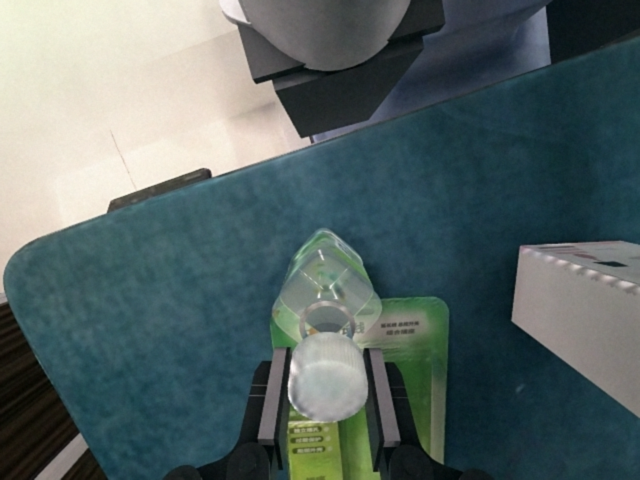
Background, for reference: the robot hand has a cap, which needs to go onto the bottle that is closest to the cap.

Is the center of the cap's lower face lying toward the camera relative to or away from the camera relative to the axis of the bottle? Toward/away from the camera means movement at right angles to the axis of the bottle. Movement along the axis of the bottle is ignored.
toward

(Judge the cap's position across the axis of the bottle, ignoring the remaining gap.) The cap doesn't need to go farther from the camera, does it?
Yes, it does.

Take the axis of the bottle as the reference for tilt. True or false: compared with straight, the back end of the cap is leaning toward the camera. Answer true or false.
false

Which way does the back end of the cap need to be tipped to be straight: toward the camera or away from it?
The back end needs to be tipped toward the camera.

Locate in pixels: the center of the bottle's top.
(327,327)

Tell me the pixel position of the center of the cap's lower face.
(327,361)

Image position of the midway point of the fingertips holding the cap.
(327,373)

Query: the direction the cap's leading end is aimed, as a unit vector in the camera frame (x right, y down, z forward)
[0.01, -0.35, 0.94]

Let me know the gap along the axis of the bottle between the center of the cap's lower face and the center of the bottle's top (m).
0.037

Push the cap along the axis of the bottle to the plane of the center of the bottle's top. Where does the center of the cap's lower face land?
(326,322)

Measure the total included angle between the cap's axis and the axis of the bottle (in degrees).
8.8
